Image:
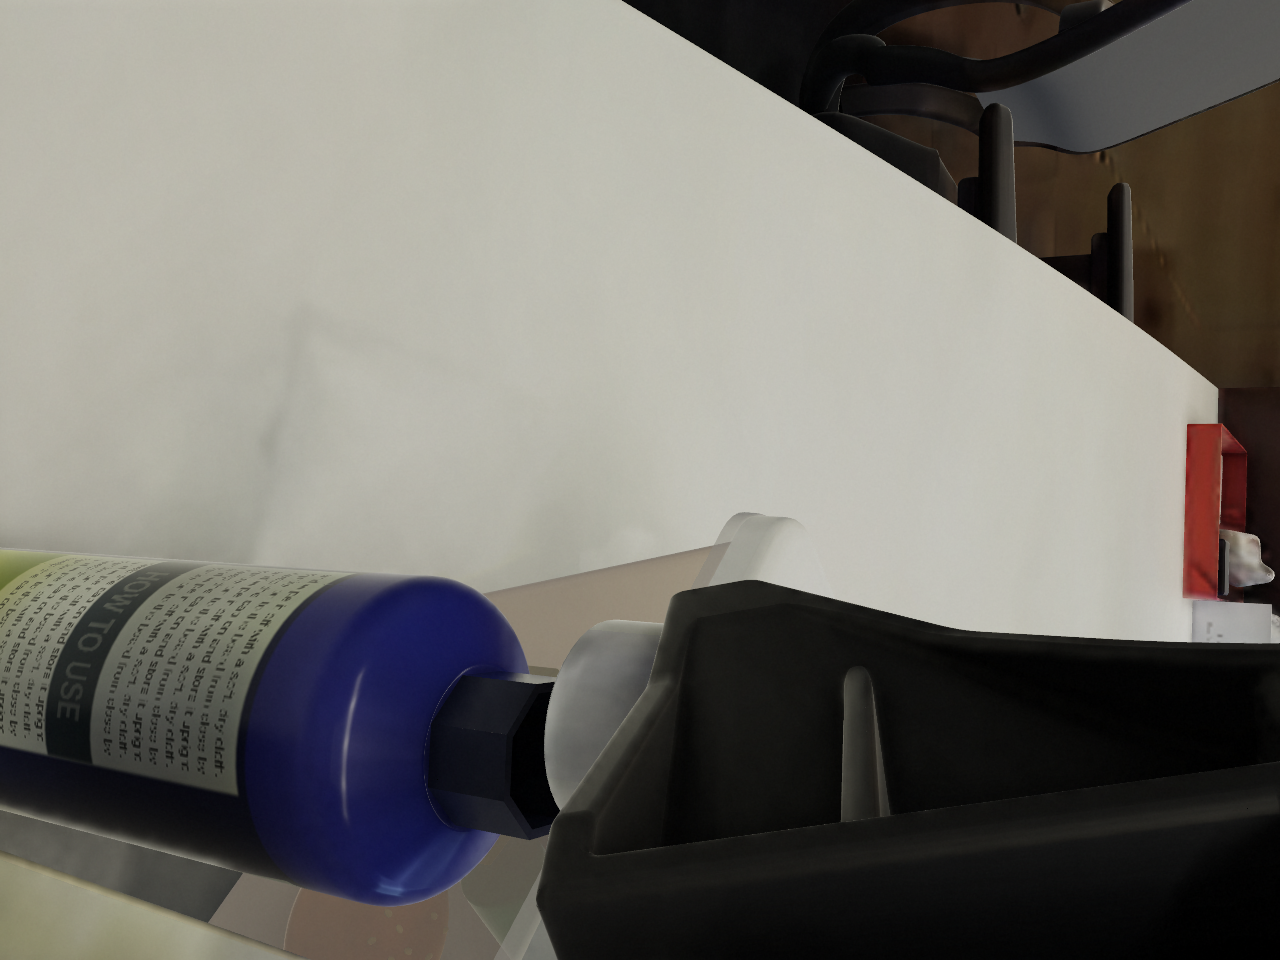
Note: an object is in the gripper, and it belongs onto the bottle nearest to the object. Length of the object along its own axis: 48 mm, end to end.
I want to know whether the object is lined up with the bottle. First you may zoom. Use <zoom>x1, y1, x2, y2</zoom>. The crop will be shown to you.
<zoom>380, 440, 820, 880</zoom>
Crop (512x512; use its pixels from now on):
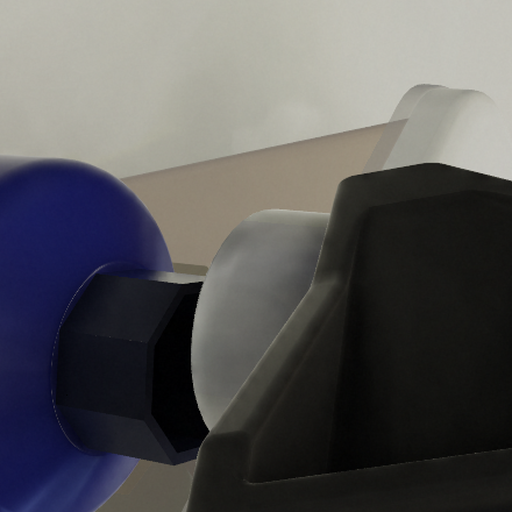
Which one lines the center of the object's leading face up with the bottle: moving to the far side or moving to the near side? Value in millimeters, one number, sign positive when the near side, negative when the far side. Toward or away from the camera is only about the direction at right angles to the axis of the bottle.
-3.5
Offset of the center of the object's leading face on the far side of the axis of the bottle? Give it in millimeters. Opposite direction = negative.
-3.5
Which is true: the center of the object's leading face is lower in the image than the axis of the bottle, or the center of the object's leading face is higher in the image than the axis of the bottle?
Higher
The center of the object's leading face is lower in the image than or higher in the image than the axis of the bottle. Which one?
Higher
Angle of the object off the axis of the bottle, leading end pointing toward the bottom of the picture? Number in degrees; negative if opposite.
-0.3
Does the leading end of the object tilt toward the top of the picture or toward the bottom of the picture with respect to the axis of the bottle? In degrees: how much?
Up, 0.3°
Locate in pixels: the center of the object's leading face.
(259, 329)
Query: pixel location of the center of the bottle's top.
(199, 370)
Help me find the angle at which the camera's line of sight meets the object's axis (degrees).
57.8°
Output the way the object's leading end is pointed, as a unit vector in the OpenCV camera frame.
[-0.85, -0.02, 0.52]
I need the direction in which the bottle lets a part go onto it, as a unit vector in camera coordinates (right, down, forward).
[-0.85, -0.01, 0.53]
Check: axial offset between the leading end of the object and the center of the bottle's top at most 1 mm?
No
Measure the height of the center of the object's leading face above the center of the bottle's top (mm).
10.1 mm
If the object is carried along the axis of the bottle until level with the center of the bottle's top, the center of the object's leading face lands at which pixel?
(191, 319)
